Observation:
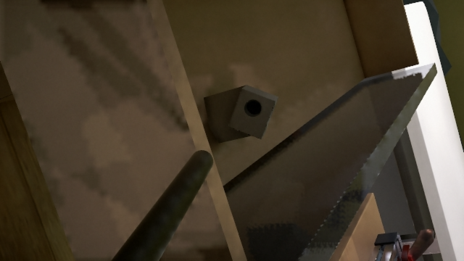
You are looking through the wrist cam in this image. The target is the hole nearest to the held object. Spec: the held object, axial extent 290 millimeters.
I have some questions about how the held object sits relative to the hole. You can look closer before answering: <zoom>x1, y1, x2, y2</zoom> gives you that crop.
<zoom>150, 80, 310, 240</zoom>
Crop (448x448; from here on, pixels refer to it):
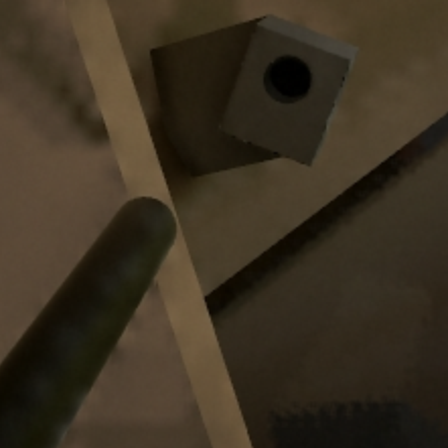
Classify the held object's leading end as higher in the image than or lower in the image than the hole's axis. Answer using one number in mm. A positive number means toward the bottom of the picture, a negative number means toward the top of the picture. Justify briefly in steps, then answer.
Leading end at [145, 227], hole at [287, 79]
Gap along the axis ≈ 178.3 mm
Pushed straight in, it lands at [293, 70]
Its miss has a component of 9.4 px toward the top of the picture
Scale that way ≈ 3.52 px/mm
Offset = 9.4 / 3.52 = 2.7 mm
=> -2.7
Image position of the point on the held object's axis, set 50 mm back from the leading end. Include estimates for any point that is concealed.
[66, 343]
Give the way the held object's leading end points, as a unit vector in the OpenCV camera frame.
[0.12, -0.21, 0.97]
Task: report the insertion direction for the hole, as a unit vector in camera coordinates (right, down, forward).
[0.17, -0.19, 0.97]
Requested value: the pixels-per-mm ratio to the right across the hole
3.5
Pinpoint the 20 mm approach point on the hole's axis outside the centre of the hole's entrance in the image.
[277, 90]
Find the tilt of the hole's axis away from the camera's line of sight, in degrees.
11°
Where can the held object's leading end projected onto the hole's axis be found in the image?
[135, 244]
